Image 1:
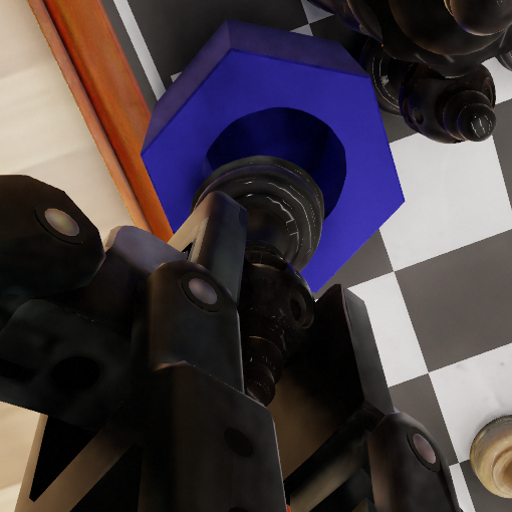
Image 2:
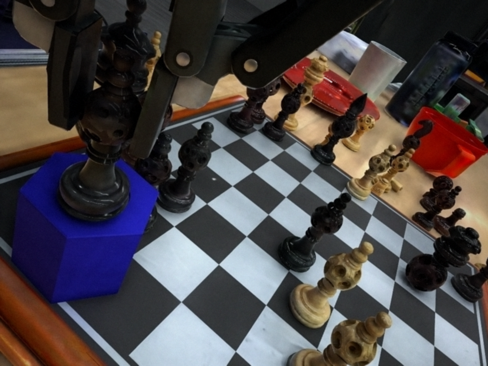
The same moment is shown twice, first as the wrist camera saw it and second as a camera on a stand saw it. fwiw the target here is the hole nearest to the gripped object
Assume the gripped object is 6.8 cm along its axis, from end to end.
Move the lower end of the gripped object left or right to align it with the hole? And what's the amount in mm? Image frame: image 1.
5.4 mm right

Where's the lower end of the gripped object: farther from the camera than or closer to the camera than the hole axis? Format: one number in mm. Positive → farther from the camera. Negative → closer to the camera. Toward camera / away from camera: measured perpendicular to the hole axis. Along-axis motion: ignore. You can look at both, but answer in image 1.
6.6

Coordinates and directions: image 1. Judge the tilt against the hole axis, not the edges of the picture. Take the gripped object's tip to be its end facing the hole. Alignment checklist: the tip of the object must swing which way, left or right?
left

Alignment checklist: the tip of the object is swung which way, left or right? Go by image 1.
right

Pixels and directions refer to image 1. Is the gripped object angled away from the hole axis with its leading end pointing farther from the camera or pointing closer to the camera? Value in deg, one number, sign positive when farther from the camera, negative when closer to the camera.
0

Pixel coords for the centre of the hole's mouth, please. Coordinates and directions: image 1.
x=276, y=179

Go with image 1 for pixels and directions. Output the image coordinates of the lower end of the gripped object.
x=259, y=218

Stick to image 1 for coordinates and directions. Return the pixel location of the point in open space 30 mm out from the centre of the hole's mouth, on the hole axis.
x=288, y=229

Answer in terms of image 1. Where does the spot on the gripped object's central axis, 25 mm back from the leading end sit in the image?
x=257, y=266

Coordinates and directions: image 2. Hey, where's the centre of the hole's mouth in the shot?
x=97, y=190

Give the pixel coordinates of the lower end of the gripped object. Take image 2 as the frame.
x=95, y=196

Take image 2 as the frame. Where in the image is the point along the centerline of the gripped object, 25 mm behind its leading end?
x=104, y=153

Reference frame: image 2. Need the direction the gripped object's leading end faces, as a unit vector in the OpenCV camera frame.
[-0.39, 0.70, 0.60]

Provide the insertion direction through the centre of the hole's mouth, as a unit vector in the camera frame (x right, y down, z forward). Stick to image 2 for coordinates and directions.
[-0.43, 0.72, 0.54]

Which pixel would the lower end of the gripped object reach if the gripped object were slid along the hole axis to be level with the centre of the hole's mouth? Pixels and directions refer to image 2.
x=93, y=203

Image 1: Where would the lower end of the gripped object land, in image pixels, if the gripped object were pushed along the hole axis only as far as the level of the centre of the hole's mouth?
x=258, y=211
